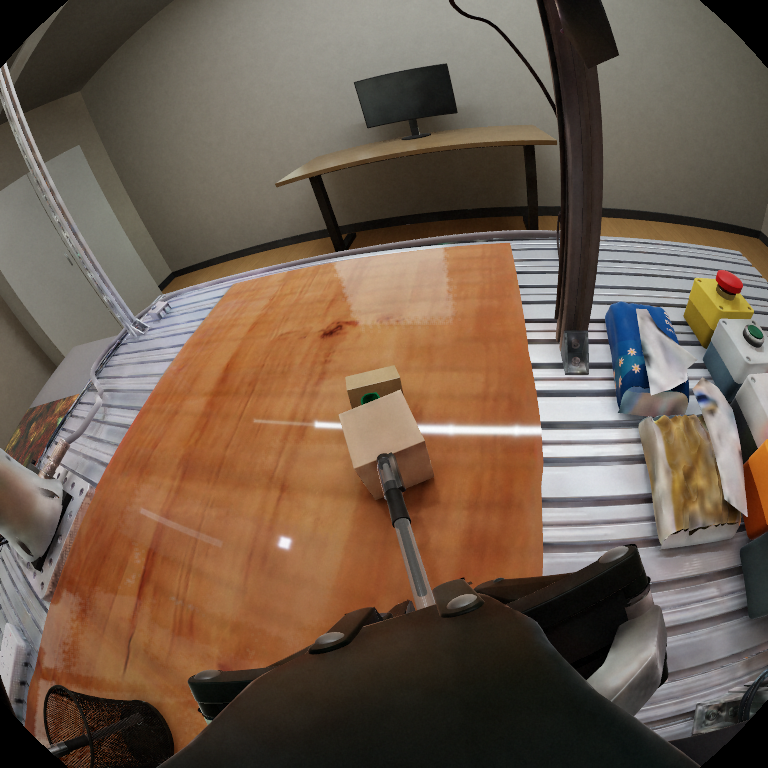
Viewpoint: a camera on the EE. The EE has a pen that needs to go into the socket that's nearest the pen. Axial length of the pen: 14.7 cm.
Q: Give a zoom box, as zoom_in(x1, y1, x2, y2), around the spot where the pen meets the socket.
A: zoom_in(300, 360, 450, 510)
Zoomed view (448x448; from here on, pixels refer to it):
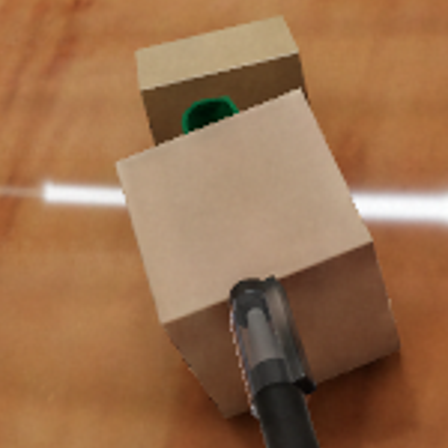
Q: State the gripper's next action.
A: It's lined up and straight, so push it straight in.
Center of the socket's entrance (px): [210, 119]
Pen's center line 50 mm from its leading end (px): [293, 430]
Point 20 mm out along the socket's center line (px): [217, 148]
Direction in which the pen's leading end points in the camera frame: [-0.16, -0.41, 0.90]
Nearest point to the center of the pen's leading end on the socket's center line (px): [253, 292]
